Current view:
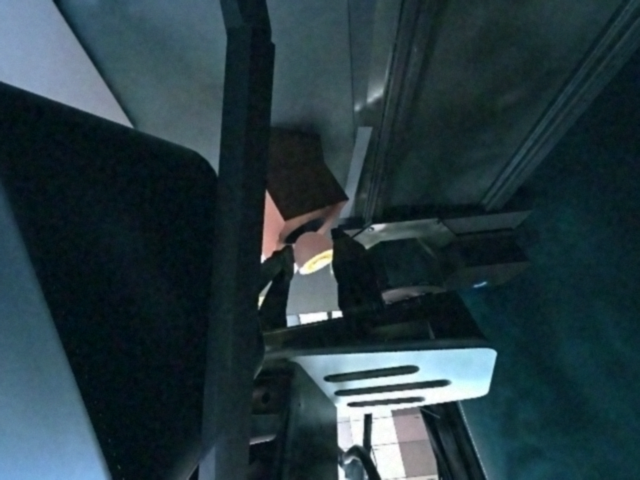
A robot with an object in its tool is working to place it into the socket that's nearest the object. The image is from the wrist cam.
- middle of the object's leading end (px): (303, 235)
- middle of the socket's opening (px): (305, 232)
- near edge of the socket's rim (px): (301, 225)
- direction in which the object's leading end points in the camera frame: [-0.48, -0.79, 0.37]
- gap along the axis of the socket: 1 mm
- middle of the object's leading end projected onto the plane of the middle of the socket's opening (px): (303, 234)
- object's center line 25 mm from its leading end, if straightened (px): (317, 259)
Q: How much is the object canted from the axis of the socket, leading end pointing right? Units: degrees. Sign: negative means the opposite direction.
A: 0
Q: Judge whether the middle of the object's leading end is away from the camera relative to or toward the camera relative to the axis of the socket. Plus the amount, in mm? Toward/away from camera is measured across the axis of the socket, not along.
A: Hard to tell from this view: somewhere between 7 mm toward and 6 mm away. A closer look or another angle would help.
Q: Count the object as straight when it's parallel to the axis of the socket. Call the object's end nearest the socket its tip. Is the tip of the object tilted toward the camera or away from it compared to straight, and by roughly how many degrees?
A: Away from the camera, 9°
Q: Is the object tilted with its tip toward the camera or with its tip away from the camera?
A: It's tilted 9° with its tip away from the camera.
